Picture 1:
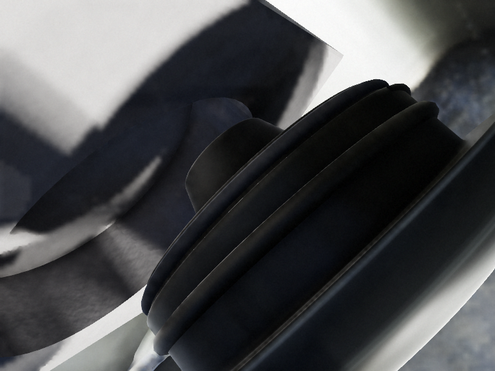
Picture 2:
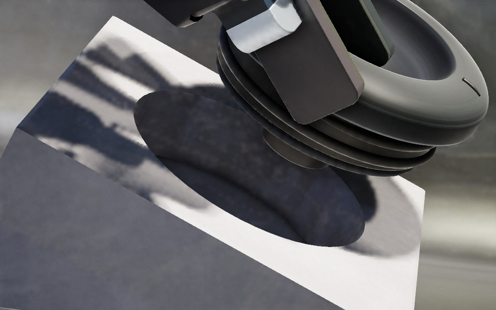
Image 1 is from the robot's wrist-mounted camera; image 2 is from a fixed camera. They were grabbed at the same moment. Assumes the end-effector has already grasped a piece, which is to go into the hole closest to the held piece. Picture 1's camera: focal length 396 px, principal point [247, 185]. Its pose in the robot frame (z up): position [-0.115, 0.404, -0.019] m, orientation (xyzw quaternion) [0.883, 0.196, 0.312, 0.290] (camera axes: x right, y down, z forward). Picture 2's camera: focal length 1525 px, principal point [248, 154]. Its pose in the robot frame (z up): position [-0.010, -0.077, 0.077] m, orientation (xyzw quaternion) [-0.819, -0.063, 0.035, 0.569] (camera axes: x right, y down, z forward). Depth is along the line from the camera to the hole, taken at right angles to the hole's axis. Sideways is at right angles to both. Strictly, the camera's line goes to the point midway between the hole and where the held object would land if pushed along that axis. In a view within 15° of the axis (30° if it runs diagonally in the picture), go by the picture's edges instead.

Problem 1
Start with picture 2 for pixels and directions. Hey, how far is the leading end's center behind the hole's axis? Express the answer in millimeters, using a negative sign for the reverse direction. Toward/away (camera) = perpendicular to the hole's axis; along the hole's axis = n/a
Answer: 25.1

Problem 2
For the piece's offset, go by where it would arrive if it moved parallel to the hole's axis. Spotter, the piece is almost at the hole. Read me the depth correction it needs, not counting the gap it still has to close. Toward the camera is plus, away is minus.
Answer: +25.1 mm

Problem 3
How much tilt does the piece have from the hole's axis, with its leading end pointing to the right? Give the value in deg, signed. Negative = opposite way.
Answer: 1

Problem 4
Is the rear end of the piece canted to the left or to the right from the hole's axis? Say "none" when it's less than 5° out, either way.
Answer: none

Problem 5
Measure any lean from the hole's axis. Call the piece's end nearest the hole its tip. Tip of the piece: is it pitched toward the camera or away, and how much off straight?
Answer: Away, 5°
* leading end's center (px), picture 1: [224, 155]
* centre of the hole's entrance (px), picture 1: [143, 230]
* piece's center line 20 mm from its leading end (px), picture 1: [281, 216]
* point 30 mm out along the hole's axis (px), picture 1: [231, 320]
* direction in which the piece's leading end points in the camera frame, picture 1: [-0.67, -0.70, 0.24]
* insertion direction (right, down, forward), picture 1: [-0.72, -0.64, 0.26]
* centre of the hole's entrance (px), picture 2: [251, 165]
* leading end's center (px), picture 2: [295, 145]
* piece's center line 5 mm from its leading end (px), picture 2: [302, 133]
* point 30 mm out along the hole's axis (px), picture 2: [299, 82]
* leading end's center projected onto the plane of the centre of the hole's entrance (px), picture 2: [290, 153]
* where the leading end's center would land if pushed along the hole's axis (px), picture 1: [215, 147]
